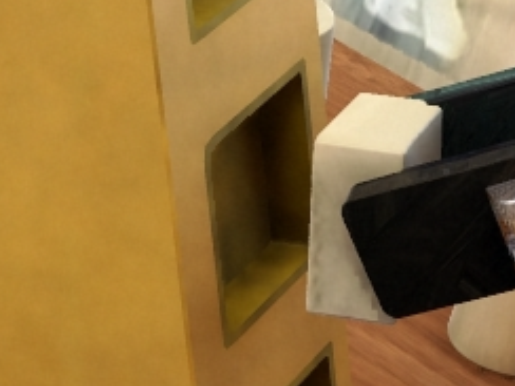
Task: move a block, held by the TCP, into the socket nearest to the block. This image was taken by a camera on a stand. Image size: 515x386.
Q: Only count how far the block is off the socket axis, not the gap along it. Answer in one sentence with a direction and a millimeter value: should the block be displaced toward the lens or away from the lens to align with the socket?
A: It should be displaced 3 mm away from the lens.

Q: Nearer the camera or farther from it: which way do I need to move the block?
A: Farther from it.

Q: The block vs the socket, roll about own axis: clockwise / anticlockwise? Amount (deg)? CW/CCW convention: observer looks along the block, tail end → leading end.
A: Clockwise, 10°

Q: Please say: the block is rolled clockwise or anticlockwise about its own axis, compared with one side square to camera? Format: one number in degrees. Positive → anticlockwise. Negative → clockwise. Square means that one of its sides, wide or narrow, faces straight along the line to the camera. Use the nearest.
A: 18

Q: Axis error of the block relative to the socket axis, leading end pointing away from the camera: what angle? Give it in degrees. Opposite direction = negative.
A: -12

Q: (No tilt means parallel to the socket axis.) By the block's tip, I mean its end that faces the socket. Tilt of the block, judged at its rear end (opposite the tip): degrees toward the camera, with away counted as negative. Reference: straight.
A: -12°
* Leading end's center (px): [332, 200]
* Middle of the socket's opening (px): [265, 201]
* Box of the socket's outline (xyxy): [208, 70, 317, 337]
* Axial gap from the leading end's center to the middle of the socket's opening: 13 mm
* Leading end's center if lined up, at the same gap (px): [337, 211]
